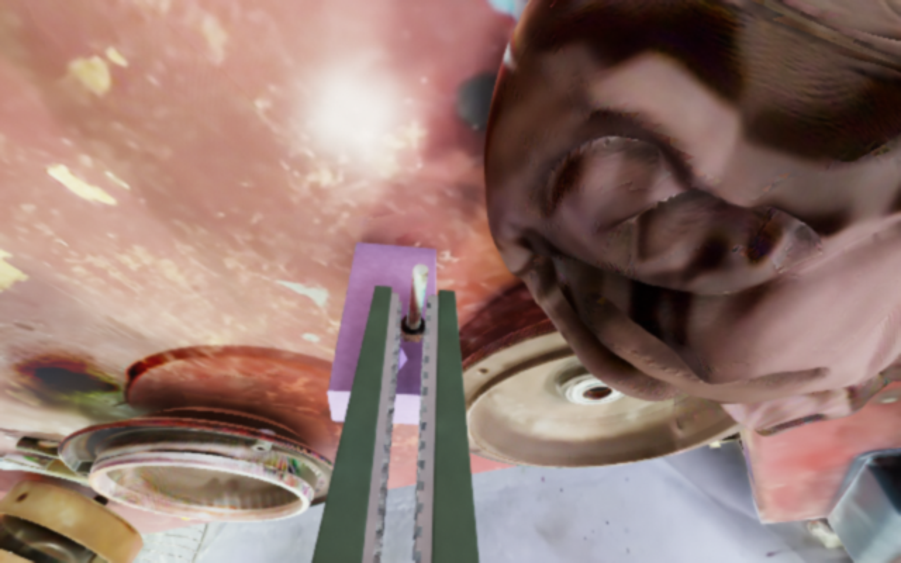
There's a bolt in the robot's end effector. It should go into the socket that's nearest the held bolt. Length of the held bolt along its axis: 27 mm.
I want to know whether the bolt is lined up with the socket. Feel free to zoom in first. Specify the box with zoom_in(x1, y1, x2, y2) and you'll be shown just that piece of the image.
zoom_in(310, 210, 490, 390)
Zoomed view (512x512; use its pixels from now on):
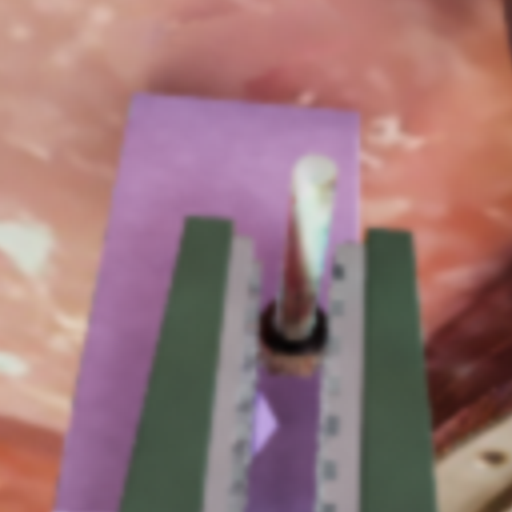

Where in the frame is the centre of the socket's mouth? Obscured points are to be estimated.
(235, 421)

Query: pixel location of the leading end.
(291, 348)

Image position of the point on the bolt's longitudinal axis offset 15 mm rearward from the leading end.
(299, 254)

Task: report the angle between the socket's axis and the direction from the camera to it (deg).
31°

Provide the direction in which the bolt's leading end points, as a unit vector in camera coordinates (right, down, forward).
[-0.12, 0.71, 0.70]

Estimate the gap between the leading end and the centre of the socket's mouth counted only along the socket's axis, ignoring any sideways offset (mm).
19.4 mm

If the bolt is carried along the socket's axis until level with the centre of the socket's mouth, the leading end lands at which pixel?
(281, 440)

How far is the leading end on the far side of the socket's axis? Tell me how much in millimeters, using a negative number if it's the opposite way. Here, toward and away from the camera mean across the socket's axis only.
-2.2

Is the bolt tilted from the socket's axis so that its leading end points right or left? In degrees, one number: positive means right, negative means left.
1

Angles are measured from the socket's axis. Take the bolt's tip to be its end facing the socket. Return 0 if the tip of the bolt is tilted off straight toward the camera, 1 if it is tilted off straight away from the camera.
0

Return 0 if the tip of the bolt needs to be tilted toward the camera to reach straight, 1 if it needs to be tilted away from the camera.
1

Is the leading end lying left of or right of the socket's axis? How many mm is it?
right, 5.7 mm
